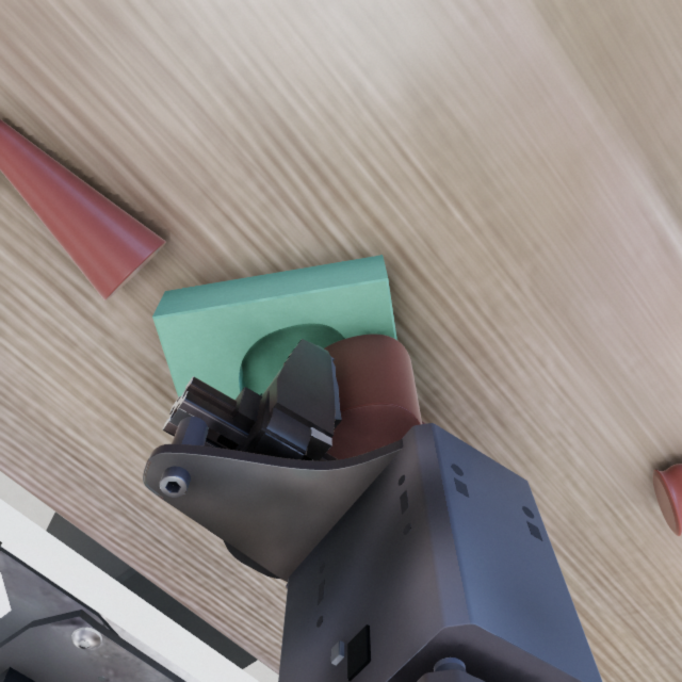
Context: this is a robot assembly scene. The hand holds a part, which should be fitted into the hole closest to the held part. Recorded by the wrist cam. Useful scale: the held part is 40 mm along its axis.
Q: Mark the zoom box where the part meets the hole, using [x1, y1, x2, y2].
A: [160, 190, 550, 580]
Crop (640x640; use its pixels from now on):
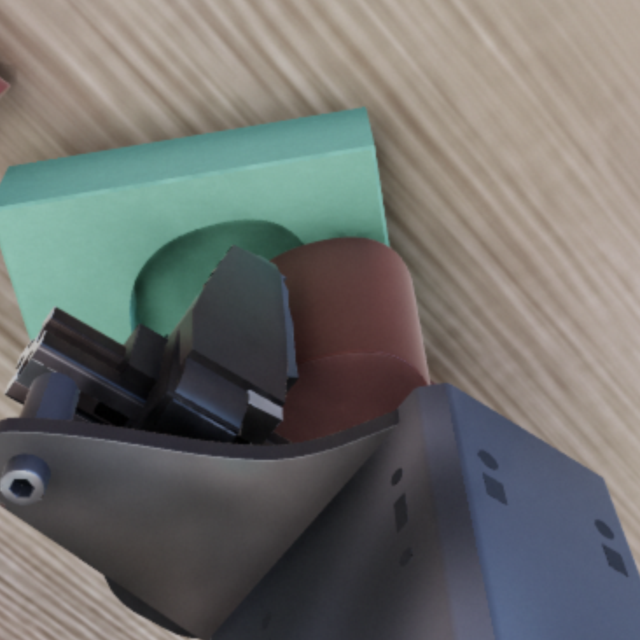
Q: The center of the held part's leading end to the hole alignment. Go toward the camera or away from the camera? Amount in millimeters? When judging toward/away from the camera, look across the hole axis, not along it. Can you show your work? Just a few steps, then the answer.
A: Leading end at (324, 326), hole at (225, 315)
Gap along the axis ≈ 1.8 mm
Pushed straight in, it lands at (324, 321)
Its miss has a component of 8.2 px away from the camera
Scale that way ≈ 4.53 px/mm
Offset = 8.2 / 4.53 = 1.8 mm
Answer: toward, 1.8 mm
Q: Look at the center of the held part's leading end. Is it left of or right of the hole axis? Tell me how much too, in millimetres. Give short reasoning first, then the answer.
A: Leading end at (324, 326), hole at (225, 315)
Gap along the axis ≈ 1.8 mm
Pushed straight in, it lands at (324, 321)
Its miss has a component of 98.6 px right
Scale that way ≈ 5.27 px/mm
Offset = 98.6 / 5.27 = 18.7 mm
Answer: right, 18.7 mm
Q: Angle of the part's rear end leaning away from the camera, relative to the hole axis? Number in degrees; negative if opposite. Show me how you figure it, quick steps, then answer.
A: If it were straight, the part would be seen about 31° from end-on
It's seen about 31° from end-on
Its rear end leans 31 - 31 = 0°
Answer: 0
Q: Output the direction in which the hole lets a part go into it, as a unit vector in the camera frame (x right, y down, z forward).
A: [-0.03, -0.46, 0.89]
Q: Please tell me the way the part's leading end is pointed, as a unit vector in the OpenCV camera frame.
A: [-0.02, -0.45, 0.89]
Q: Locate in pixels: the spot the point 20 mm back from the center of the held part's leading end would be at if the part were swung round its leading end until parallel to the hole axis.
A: (329, 386)
